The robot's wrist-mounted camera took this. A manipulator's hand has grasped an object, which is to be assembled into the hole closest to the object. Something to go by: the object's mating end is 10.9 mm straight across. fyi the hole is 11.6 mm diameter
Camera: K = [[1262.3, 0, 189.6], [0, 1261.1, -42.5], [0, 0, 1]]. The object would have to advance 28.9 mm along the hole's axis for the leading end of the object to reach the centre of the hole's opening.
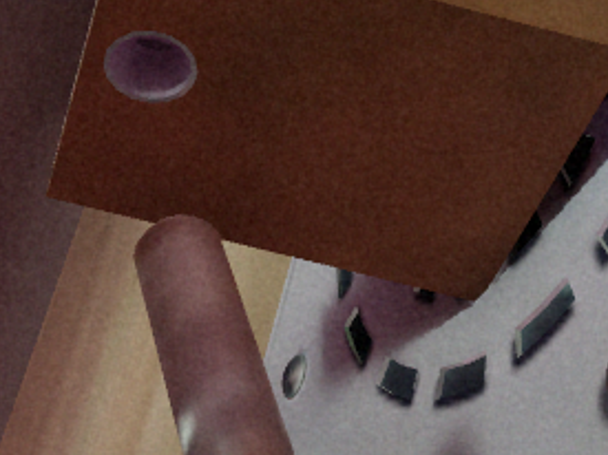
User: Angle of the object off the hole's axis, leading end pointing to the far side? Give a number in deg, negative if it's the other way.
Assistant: 7

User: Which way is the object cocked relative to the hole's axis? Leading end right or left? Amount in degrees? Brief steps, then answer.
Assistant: Leading end at (175, 245)
20 mm back along its center line: (212, 369)
If it were straight, that would be at (157, 382)
The difference has a component of 52.2 px right
At about 9.0 px/mm, that's 52.2 / 9.0 = 5.8 mm
Its rear end leans asin(5.8 / 20) = 17° that way, so its leading end points left
Answer: 17° left

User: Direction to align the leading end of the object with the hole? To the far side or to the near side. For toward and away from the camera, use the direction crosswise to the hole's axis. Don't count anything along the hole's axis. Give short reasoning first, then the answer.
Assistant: Leading end at (175, 245), hole at (150, 67)
Gap along the axis ≈ 28.9 mm
Pushed straight in, it lands at (196, 90)
Its miss has a component of 15.4 px to the far side
Scale that way ≈ 5.29 px/mm
Offset = 15.4 / 5.29 = 2.9 mm
Answer: near side

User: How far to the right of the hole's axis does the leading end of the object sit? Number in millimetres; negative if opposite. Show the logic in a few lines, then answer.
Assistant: Leading end at (175, 245), hole at (150, 67)
Gap along the axis ≈ 28.9 mm
Pushed straight in, it lands at (196, 90)
Its miss has a component of 49.1 px right
Scale that way ≈ 7.04 px/mm
Offset = 49.1 / 7.04 = 7.0 mm
Answer: 7.0
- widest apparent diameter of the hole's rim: 83 px
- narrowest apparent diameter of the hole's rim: 62 px
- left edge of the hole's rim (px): (109, 61)
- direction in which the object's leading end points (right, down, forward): [-0.21, -0.50, 0.84]
